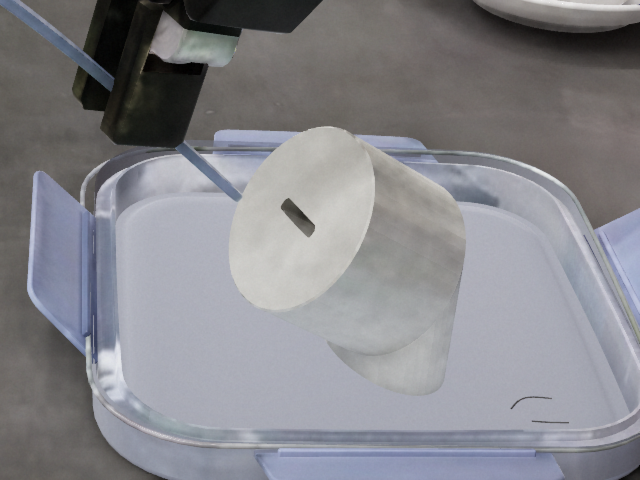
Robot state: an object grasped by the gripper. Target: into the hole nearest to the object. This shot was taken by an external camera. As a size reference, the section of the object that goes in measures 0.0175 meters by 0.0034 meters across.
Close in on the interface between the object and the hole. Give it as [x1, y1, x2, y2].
[110, 80, 380, 350]
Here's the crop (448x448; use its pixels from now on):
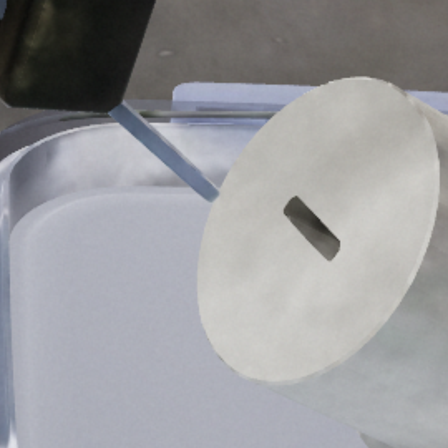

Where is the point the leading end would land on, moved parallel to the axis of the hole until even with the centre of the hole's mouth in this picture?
(306, 239)

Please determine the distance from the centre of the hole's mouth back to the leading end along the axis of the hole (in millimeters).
24.3 mm

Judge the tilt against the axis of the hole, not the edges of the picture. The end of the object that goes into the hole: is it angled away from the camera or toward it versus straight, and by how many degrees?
Away from the camera, 6°

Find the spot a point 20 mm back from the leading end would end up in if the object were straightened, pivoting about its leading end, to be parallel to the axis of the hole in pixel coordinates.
(118, 142)

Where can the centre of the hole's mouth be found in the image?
(311, 228)

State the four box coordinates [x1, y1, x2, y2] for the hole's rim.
[280, 192, 343, 264]

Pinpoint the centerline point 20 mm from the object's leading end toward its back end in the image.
(135, 129)

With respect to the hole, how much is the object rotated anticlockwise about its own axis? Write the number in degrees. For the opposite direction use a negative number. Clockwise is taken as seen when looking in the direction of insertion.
1

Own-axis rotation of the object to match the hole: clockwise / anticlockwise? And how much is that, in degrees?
Clockwise, 1 degree

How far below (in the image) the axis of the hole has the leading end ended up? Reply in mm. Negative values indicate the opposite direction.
2.1

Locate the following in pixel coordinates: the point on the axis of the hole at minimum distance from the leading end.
(212, 176)

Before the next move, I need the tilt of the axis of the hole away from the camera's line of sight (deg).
50 degrees

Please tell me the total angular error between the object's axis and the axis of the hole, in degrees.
11 degrees
